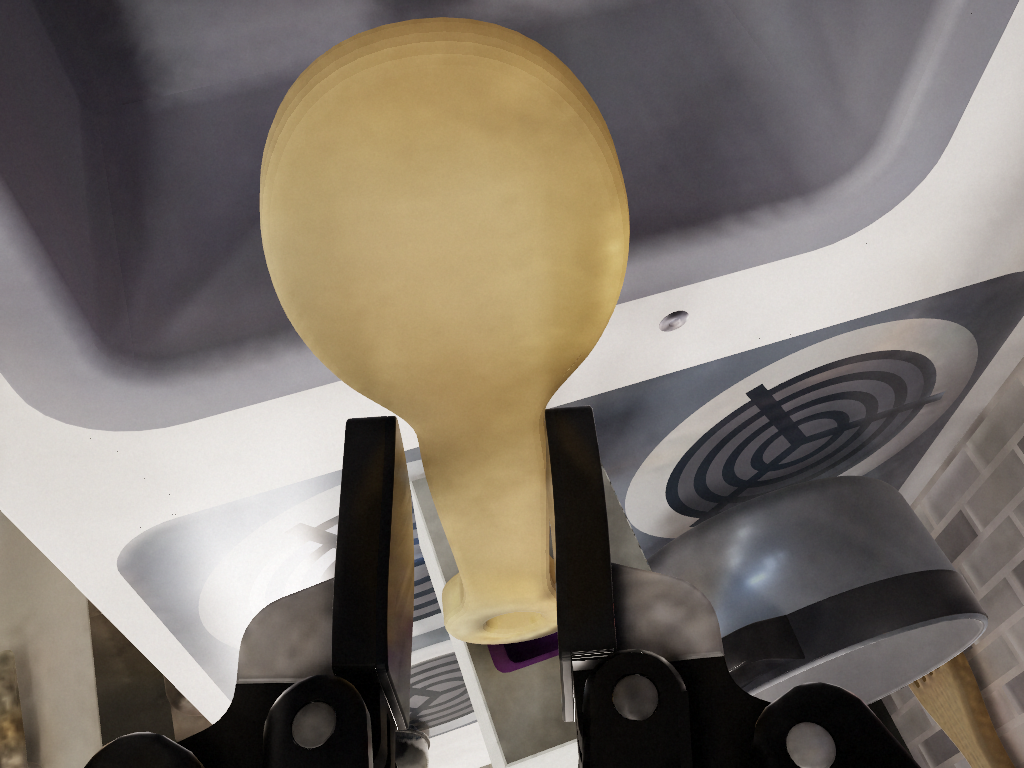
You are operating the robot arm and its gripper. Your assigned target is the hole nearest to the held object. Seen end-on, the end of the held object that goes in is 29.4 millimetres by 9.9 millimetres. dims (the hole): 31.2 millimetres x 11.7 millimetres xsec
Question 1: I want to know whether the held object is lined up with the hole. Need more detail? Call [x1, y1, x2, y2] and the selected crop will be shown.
[330, 360, 690, 720]
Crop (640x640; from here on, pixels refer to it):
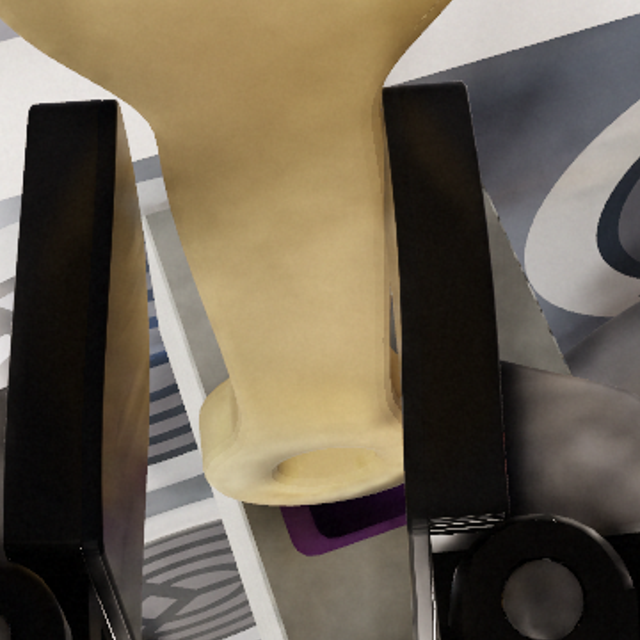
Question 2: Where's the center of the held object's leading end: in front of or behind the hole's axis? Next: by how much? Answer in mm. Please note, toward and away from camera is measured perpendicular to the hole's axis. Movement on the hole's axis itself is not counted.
3.2 mm in front
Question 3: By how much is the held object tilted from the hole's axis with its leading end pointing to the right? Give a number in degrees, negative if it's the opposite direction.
4
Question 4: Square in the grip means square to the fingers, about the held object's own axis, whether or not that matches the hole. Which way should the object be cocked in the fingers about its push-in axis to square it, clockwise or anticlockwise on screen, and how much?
clockwise, 4°
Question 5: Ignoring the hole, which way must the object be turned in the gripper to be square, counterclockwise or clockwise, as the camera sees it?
It must be turned clockwise in the gripper.
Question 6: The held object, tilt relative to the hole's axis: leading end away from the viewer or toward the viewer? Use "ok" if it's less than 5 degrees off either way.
ok
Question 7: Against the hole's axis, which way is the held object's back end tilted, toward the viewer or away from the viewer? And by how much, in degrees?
1 degree toward
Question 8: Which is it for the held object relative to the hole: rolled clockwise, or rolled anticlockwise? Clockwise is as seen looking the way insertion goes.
clockwise
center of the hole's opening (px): [420, 461]
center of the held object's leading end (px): [329, 469]
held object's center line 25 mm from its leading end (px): [318, 397]
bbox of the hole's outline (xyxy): [291, 383, 549, 543]
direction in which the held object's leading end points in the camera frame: [0.05, 0.54, 0.84]
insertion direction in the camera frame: [-0.01, 0.55, 0.83]
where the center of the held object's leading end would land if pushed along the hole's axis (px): [328, 474]
